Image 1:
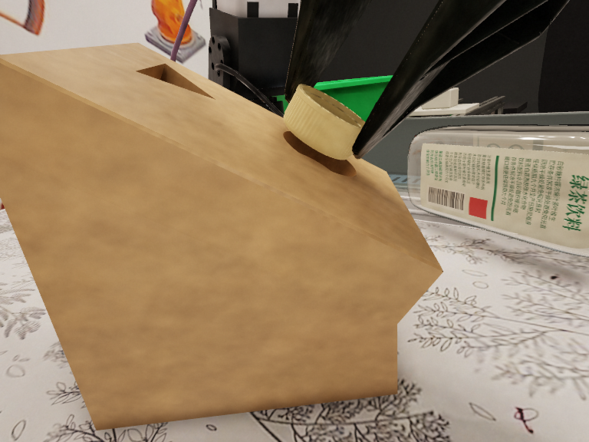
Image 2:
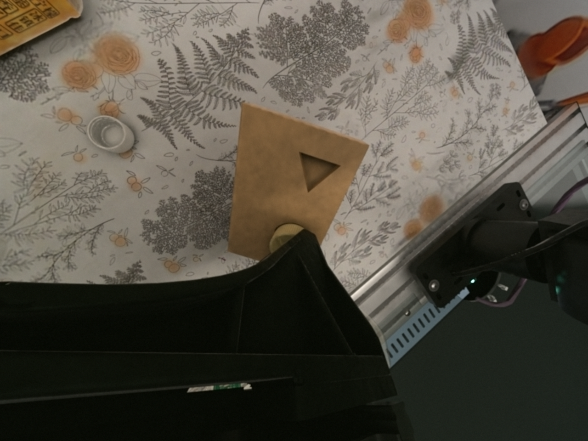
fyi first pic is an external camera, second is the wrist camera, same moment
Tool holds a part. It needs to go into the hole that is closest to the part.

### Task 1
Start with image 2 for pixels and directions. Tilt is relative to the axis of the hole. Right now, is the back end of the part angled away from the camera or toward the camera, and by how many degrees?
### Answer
Away from the camera, 2 degrees
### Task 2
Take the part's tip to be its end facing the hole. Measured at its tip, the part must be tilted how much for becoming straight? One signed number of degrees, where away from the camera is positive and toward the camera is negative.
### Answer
+2°
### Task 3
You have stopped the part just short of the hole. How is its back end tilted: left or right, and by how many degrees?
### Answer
Left, 3°
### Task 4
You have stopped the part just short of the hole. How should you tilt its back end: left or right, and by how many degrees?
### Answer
Right, 3°
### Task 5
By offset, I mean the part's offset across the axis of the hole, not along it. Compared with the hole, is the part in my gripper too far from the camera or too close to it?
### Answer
It's too close to the camera.
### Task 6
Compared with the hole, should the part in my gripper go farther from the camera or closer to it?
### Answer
It should go farther from the camera.
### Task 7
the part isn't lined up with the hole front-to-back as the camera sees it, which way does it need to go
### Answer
back, away from the camera
